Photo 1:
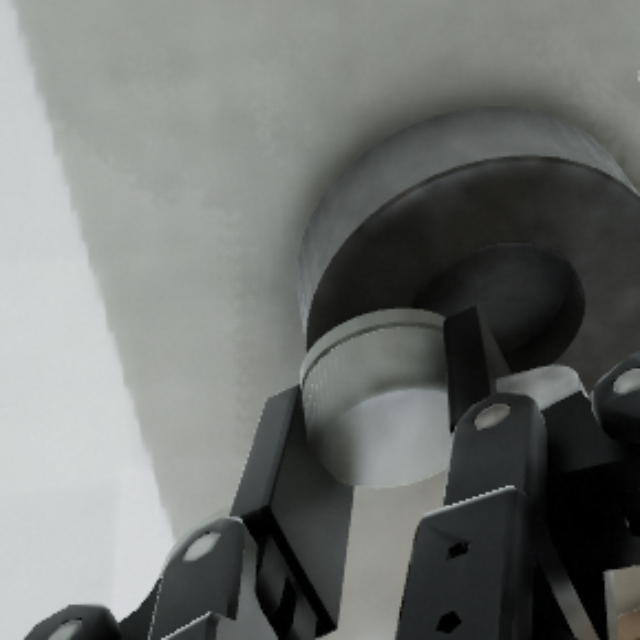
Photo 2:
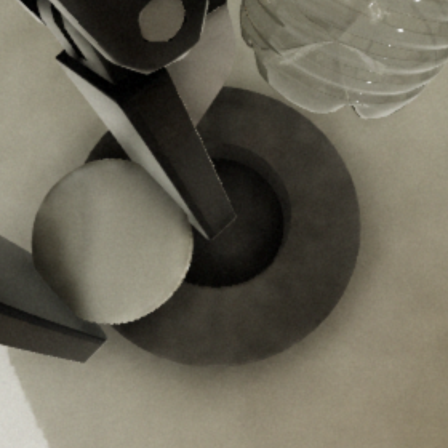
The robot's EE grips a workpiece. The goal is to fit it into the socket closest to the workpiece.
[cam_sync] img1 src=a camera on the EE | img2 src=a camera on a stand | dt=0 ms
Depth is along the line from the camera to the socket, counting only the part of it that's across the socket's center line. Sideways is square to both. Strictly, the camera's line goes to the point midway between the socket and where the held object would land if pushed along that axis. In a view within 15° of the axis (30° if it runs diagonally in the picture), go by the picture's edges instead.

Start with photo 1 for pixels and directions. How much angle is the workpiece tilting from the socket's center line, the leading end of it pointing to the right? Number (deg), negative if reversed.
4
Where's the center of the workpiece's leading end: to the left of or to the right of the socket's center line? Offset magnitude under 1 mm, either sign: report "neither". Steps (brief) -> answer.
Leading end at (386, 366), socket at (496, 320)
Gap along the axis ≈ 5.6 mm
Pushed straight in, it lands at (381, 345)
Its miss has a component of 117.6 px to the left
Scale that way ≈ 5.46 px/mm
Offset = 117.6 / 5.46 = 21.5 mm
So: Left
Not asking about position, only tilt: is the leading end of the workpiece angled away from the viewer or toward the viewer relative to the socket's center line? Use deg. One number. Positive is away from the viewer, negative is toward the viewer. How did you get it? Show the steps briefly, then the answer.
If it were straight, the workpiece would be seen about 44° from end-on
It's seen about 53° from end-on
Its back end leans 53 - 44 = 9° away from the viewer, so its leading end points toward the viewer
So: -9
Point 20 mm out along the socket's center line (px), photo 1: (528, 397)
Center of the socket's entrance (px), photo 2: (215, 210)
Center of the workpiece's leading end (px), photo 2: (121, 244)
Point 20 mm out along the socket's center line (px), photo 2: (218, 177)
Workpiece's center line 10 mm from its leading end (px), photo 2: (111, 241)
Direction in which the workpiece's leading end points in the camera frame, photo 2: [-0.10, -0.05, 0.99]
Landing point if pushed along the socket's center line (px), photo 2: (127, 249)
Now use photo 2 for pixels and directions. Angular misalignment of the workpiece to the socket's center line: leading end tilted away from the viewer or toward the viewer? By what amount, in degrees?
9° away
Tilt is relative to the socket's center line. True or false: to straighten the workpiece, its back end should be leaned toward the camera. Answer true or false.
false
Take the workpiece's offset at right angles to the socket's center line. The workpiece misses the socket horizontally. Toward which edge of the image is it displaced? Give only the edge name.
left
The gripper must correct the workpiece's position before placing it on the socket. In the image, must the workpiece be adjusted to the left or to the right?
To the right
